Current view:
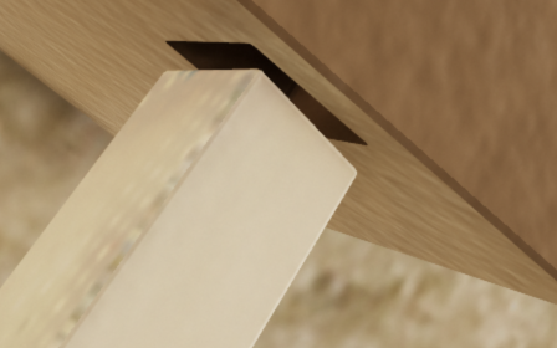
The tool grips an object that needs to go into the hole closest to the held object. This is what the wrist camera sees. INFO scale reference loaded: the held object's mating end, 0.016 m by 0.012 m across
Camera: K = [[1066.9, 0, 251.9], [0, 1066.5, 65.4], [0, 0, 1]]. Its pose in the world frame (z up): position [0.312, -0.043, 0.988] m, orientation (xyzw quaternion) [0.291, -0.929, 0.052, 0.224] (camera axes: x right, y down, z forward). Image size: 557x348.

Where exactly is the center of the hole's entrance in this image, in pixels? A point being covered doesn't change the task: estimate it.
[260, 90]
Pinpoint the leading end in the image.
[259, 113]
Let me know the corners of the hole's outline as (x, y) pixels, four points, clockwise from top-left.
[163, 40], [250, 43], [370, 146], [268, 127]
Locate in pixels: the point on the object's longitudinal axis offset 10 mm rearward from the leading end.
[184, 221]
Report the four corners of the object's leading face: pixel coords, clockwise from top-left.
[164, 68], [261, 64], [367, 164], [258, 151]
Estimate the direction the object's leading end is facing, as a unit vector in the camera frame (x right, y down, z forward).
[0.55, -0.77, 0.32]
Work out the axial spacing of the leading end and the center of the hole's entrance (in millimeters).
3
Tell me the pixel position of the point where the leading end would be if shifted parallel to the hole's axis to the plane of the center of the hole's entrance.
[277, 86]
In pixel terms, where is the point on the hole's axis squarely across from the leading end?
[243, 115]
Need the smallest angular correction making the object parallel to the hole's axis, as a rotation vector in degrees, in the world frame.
[-4, 0, 2]
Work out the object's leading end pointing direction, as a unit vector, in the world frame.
[-0.09, -0.99, -0.06]
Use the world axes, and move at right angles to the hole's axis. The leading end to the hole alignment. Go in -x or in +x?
-x
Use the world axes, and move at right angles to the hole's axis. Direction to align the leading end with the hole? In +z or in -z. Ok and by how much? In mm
4 mm -z
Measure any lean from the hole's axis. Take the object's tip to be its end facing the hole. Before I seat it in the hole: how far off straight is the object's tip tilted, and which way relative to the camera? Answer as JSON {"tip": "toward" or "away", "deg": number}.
{"tip": "away", "deg": 4}
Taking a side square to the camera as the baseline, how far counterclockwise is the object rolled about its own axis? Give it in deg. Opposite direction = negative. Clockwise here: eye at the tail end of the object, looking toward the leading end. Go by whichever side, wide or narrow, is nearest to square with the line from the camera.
-24
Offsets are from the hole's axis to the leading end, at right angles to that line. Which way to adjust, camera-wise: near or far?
Far.
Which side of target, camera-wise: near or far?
Near.
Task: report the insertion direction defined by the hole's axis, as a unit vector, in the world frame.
[-0.05, -1.00, 0.00]
